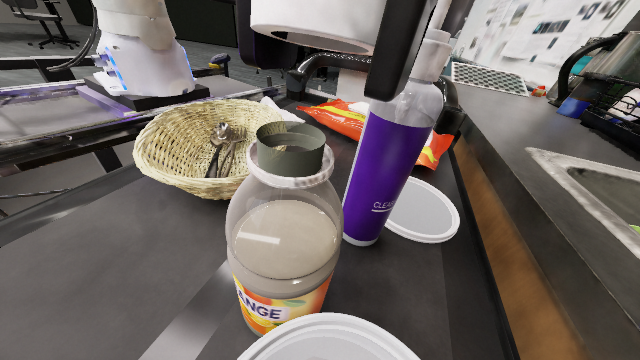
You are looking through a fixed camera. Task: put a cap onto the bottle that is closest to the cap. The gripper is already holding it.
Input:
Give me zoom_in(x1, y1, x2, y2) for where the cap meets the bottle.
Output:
zoom_in(90, 0, 430, 340)
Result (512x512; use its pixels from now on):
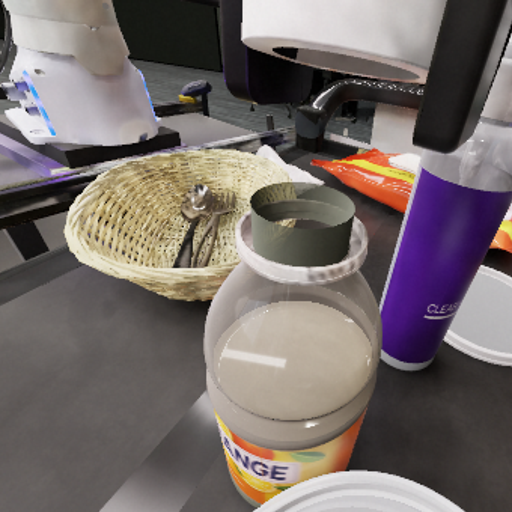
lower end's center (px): [346, 65]
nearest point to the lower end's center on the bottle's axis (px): [315, 57]
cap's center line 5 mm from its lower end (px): [351, 30]
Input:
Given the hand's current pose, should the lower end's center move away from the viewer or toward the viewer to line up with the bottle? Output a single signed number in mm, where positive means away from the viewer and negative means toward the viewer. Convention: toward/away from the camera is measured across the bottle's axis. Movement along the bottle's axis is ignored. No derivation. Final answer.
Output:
7.4
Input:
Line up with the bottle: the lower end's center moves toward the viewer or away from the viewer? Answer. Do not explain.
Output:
away
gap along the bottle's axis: 37.4 mm
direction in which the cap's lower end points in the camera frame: [-0.16, 0.86, 0.48]
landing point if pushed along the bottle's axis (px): [326, 245]
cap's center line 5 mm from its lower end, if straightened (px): [351, 29]
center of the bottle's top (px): [305, 228]
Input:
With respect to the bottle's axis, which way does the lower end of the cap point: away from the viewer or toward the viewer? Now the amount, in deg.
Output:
8.5° toward
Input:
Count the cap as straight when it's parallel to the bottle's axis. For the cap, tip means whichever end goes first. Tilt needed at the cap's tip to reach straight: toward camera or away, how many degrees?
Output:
Away, 8.5°
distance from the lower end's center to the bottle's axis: 9.4 mm
